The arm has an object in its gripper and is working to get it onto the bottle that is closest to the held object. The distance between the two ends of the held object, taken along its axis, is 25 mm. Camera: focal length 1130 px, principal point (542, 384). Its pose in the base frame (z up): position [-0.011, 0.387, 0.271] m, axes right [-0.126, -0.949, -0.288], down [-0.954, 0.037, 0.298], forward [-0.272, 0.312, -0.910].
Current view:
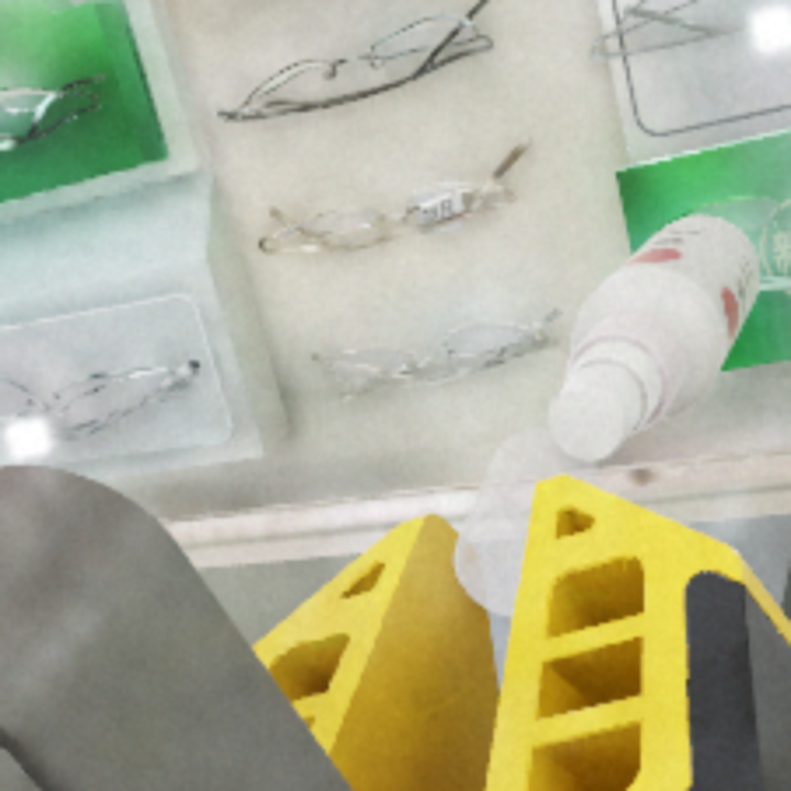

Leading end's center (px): (544, 477)
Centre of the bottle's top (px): (585, 425)
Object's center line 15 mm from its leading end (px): (525, 531)
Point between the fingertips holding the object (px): (501, 515)
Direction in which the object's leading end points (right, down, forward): [0.18, -0.42, 0.89]
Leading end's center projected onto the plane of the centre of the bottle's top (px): (559, 457)
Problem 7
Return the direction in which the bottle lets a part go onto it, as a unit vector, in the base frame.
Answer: [0.00, 0.00, -1.00]
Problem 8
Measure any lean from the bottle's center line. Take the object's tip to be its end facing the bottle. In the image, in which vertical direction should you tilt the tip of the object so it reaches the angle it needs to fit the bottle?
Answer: Down
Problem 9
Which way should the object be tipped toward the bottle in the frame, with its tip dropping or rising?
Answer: dropping
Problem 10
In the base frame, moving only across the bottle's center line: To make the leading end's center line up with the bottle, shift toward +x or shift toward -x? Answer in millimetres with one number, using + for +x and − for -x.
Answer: 5
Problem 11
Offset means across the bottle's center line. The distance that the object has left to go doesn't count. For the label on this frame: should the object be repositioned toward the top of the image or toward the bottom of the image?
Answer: Top
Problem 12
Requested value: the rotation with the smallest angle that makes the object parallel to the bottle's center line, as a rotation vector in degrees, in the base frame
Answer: [-5, 8, 0]
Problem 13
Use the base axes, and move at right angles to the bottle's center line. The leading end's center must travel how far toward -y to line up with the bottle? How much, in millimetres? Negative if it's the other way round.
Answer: 5
